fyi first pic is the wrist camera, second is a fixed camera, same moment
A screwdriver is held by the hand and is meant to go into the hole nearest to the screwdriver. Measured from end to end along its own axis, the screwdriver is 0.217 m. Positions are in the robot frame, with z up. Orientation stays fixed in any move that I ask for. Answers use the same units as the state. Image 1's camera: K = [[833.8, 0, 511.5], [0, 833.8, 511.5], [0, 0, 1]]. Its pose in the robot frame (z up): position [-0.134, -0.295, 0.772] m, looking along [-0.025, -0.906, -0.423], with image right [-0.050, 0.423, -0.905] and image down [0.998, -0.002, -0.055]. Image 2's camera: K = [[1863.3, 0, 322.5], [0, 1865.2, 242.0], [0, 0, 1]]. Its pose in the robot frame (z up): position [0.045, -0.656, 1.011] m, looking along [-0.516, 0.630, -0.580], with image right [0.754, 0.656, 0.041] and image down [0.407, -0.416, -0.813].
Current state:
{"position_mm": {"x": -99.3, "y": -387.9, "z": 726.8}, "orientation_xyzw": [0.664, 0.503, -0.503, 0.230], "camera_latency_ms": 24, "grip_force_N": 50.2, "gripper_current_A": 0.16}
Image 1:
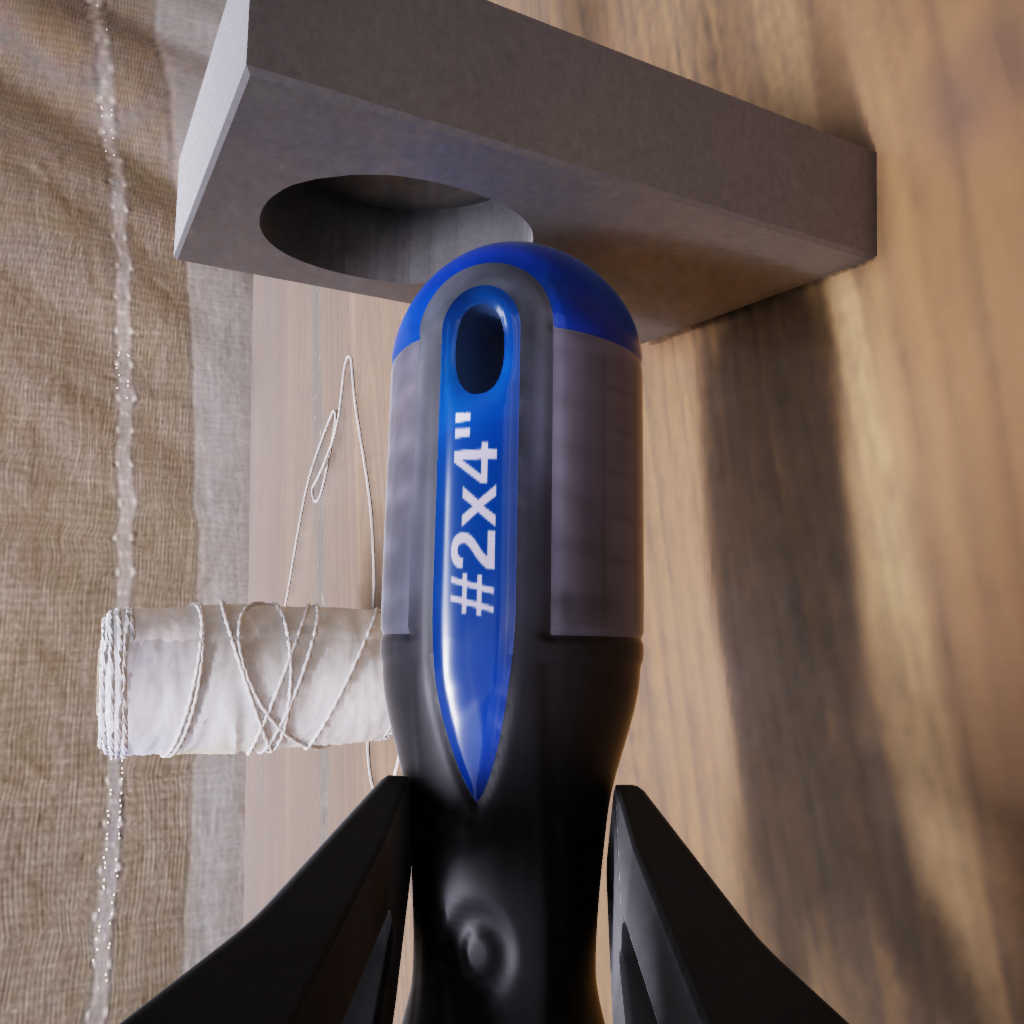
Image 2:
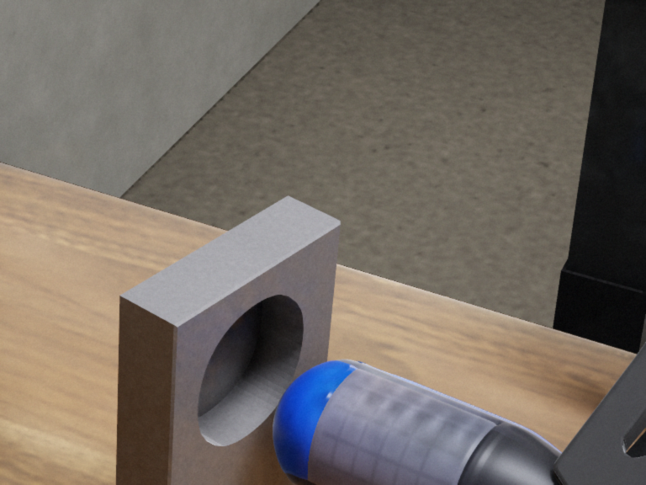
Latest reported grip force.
50.2 N
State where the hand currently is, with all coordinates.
{"x": -99.3, "y": -387.9, "z": 726.8}
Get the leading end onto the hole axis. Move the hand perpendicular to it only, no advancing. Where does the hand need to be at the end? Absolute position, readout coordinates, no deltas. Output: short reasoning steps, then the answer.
Now at {"x": -99.3, "y": -387.9, "z": 726.8}
Move by {"x": 0.4, "y": -9.0, "z": 14.8}
x: -99.3 + 0.4 = -98.9
y: -387.9 - 9.0 = -396.9
z: 726.8 + 14.8 = 741.6
Final answer: {"x": -98.9, "y": -396.9, "z": 741.6}
